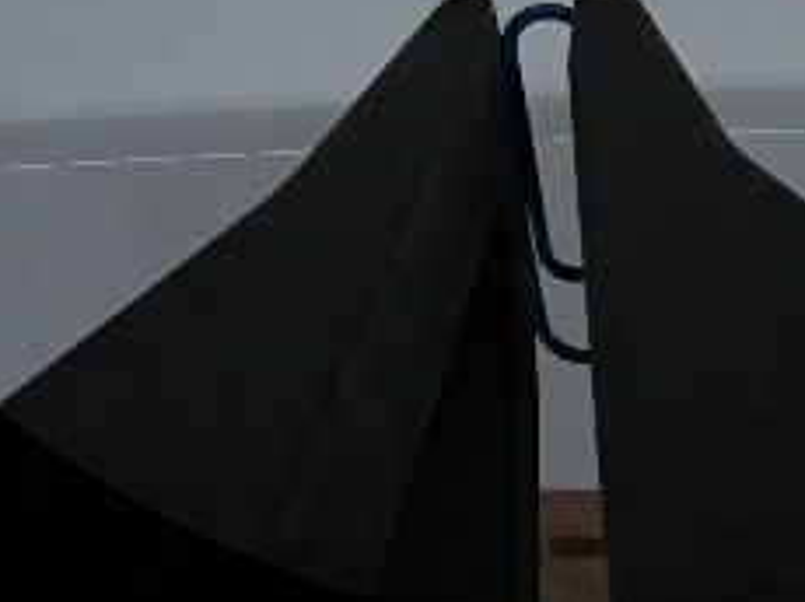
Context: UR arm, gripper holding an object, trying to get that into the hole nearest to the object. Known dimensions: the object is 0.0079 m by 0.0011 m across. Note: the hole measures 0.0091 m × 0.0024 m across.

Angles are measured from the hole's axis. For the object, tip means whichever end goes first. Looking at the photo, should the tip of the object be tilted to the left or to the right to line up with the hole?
To the left.
